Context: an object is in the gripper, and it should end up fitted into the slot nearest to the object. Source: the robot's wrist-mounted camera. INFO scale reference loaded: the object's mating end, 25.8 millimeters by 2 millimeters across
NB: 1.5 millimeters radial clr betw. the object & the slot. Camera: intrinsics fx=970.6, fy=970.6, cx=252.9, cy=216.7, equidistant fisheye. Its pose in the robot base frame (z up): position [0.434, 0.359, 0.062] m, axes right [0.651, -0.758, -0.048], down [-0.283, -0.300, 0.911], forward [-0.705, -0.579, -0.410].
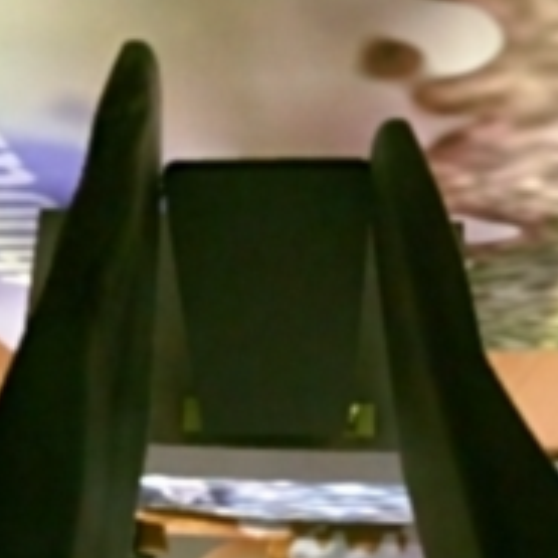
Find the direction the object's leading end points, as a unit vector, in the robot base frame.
[-0.69, -0.66, 0.28]
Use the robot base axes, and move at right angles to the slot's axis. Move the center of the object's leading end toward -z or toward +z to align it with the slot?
-z
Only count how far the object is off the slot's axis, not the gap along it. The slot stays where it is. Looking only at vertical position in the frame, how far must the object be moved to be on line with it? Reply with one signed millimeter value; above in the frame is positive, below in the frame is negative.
+3.8 mm
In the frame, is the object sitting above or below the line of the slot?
Below
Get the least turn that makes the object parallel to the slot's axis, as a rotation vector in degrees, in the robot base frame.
[11, -12, -2]
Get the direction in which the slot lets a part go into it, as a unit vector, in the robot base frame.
[-0.75, -0.66, 0.00]
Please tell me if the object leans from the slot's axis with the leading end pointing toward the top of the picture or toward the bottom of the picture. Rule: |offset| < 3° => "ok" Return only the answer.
down
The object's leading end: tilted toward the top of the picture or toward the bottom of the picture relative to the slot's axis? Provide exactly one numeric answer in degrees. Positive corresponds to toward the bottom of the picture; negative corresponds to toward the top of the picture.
17
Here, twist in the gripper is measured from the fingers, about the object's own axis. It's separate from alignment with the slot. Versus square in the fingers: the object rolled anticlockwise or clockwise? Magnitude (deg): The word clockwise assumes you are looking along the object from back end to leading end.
0°
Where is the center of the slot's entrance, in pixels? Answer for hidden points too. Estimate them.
(279, 417)
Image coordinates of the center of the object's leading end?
(277, 430)
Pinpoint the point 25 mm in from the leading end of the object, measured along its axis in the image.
(274, 353)
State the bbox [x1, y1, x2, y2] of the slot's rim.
[200, 401, 357, 432]
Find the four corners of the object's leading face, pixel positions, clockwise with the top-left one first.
(204, 425), (349, 423), (349, 433), (204, 435)
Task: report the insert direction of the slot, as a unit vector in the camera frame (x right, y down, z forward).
[0.01, 0.41, 0.91]
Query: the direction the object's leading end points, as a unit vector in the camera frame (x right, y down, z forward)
[0.04, 0.65, 0.76]
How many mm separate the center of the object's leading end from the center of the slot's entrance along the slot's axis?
Unclear when looking along the axis: about 1 to 20 mm. A side view would settle it.
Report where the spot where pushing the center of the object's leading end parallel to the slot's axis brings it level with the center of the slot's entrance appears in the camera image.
(276, 438)
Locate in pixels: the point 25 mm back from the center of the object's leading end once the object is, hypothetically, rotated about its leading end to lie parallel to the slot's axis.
(279, 396)
